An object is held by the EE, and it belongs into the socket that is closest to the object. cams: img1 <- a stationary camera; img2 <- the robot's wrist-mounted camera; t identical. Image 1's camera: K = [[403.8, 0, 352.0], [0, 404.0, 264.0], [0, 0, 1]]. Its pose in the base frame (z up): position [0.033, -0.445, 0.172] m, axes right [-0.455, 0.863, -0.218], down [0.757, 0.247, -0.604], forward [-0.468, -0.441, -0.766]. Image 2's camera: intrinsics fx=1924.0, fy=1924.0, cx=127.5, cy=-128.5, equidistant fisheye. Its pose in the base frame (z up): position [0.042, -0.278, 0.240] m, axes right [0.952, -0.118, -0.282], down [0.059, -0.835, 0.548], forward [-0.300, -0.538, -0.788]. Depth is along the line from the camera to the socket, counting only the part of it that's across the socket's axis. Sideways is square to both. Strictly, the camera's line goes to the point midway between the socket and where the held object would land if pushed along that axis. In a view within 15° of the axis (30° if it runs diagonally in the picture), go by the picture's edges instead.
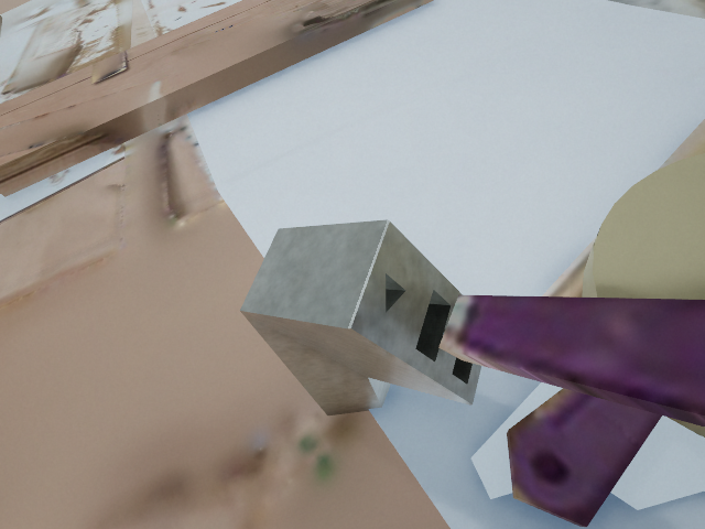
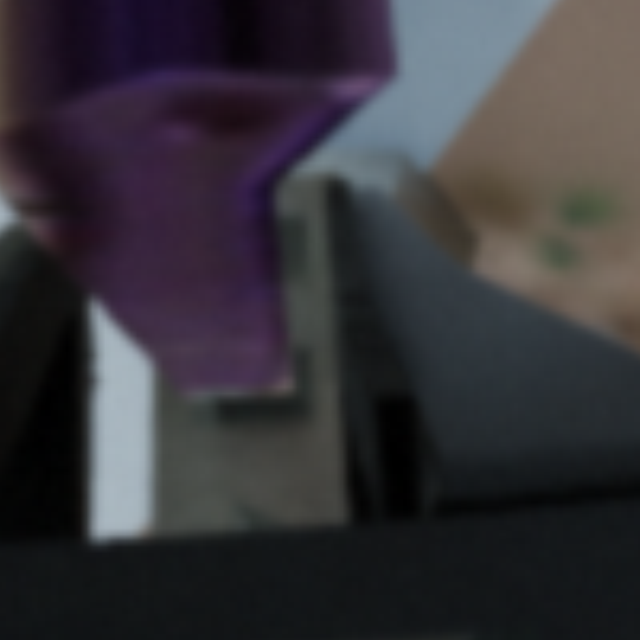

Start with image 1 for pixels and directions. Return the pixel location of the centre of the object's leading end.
[459, 327]
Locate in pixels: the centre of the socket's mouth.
[434, 325]
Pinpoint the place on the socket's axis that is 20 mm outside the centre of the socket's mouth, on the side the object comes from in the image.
[513, 336]
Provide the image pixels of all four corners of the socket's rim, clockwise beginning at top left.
[433, 289], [450, 305], [435, 362], [415, 348]
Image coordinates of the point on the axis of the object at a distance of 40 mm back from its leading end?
[648, 355]
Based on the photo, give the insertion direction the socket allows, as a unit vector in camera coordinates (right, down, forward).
[-0.73, -0.01, 0.69]
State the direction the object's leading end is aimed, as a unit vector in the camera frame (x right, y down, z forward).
[-0.56, 0.01, 0.83]
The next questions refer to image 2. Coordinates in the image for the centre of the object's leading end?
[237, 361]
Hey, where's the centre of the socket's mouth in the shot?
[251, 387]
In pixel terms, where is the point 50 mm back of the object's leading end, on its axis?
[201, 281]
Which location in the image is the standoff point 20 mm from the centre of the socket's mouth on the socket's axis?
[225, 330]
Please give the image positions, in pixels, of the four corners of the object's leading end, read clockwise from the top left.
[181, 331], [288, 323], [293, 391], [186, 400]
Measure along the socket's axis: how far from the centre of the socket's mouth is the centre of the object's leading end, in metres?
0.006 m
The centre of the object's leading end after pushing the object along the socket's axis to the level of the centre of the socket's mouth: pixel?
[244, 378]
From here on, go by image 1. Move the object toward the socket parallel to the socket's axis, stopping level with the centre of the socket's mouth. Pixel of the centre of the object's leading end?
[437, 324]
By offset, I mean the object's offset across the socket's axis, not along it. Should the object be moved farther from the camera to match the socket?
No
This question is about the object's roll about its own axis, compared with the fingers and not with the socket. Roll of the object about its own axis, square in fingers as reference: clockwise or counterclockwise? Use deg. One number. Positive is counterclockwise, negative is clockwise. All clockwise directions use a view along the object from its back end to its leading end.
1
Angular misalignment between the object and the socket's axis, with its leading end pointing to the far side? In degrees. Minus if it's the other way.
13
